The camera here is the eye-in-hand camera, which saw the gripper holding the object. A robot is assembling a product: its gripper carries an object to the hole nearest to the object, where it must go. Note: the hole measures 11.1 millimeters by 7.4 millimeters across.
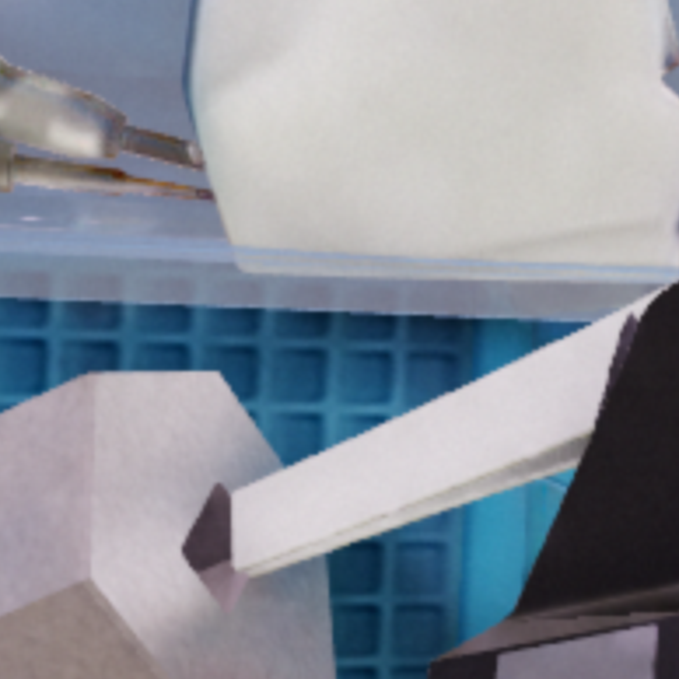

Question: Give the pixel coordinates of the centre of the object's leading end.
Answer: (243, 534)
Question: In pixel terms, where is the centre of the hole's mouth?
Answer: (223, 546)
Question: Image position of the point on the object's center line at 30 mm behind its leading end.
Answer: (547, 412)
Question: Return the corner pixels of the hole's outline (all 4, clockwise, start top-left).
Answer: (218, 478), (264, 542), (229, 618), (178, 551)
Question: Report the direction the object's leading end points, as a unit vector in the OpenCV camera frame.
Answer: [-0.89, 0.37, 0.27]
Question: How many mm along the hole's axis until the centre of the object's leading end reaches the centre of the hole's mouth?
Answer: 2.2 mm
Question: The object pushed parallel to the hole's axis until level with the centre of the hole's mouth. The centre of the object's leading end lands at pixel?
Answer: (222, 543)
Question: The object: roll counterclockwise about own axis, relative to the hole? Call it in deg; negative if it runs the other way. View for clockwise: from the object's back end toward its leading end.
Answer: 33
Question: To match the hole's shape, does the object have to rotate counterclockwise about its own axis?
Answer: No
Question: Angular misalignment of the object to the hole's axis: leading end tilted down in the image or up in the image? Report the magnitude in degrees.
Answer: Up, 1 deg
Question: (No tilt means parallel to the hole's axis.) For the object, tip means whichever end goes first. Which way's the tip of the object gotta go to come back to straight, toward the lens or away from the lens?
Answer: Toward
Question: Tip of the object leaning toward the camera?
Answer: No
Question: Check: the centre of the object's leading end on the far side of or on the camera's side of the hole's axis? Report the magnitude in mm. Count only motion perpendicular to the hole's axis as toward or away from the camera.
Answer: 0.0 mm
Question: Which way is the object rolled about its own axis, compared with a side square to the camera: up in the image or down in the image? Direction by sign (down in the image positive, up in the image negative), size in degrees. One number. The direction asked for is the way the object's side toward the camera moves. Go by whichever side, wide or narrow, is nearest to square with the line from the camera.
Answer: -32
